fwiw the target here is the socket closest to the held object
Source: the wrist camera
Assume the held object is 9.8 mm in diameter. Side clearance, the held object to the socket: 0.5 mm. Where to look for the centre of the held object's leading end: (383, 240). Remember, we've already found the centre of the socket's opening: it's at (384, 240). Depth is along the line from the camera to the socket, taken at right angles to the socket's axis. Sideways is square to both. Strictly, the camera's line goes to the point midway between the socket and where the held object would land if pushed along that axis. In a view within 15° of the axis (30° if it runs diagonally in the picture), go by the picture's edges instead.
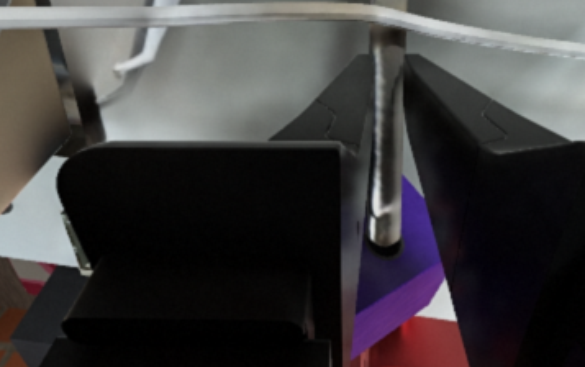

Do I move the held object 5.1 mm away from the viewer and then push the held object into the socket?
No. Tilt the held object's tail end 19° to the right and 19° toward the viewer, pivoting on its leading end. Then make that move, and push it straight in.
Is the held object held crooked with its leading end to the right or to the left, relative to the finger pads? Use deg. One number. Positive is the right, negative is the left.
0
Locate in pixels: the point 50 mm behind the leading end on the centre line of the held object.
(386, 75)
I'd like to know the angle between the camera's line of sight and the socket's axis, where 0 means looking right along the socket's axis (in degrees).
36°
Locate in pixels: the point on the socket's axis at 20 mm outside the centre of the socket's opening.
(400, 200)
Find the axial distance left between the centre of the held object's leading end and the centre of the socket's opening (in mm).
6.9 mm
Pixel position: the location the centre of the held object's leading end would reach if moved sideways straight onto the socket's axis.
(389, 227)
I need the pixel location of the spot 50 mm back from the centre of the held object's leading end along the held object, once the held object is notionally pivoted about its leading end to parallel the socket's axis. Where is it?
(435, 115)
